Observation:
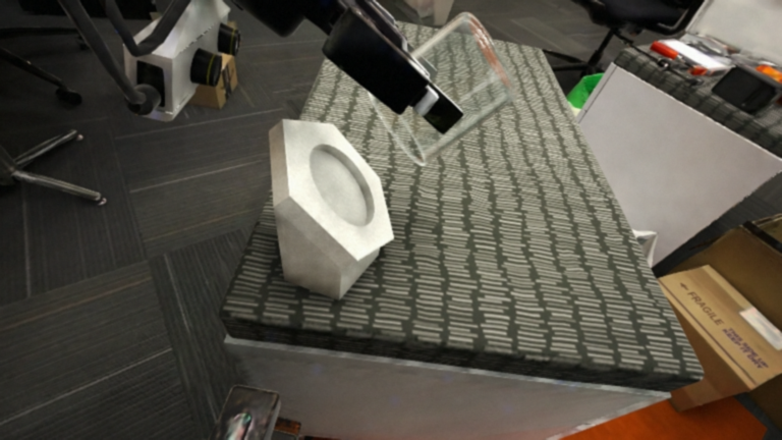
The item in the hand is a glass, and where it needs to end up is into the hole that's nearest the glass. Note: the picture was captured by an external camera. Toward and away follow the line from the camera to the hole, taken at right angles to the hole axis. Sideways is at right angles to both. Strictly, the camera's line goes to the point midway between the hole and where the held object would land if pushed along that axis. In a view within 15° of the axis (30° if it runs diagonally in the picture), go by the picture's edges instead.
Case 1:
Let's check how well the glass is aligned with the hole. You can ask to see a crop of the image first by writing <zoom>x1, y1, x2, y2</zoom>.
<zoom>210, 0, 560, 350</zoom>
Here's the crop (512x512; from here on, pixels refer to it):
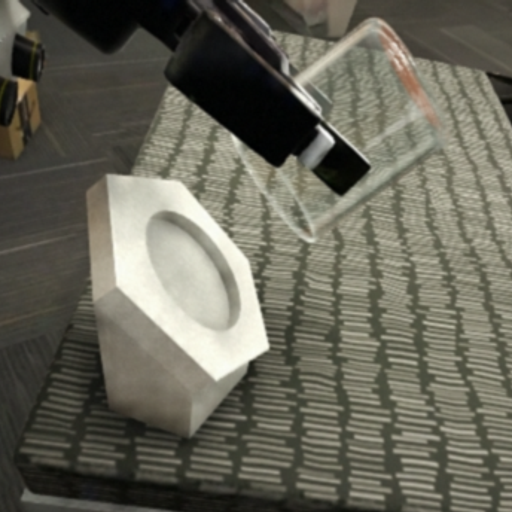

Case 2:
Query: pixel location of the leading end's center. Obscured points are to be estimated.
(273, 185)

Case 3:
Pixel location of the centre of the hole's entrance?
(197, 269)

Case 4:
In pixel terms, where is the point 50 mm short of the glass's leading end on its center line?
(346, 129)

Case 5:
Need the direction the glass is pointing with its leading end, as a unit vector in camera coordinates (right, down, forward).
[-0.79, 0.51, 0.33]

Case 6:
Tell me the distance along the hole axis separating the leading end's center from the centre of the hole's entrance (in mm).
67.5 mm

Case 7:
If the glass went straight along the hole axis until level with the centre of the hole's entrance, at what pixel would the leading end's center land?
(189, 243)

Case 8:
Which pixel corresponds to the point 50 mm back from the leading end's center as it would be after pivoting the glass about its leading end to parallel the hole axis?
(348, 133)

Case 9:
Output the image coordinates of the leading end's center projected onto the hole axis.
(284, 213)

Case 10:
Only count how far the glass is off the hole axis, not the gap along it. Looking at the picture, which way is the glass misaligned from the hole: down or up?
Up

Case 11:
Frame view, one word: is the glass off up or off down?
up

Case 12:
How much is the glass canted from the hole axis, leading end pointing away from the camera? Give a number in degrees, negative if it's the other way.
-7

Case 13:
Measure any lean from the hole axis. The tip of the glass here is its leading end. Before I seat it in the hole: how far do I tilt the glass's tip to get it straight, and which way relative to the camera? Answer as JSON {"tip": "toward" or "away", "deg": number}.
{"tip": "away", "deg": 7}

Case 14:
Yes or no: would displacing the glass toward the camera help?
Yes

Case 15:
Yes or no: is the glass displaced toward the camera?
No

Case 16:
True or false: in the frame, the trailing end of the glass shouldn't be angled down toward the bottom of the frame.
False
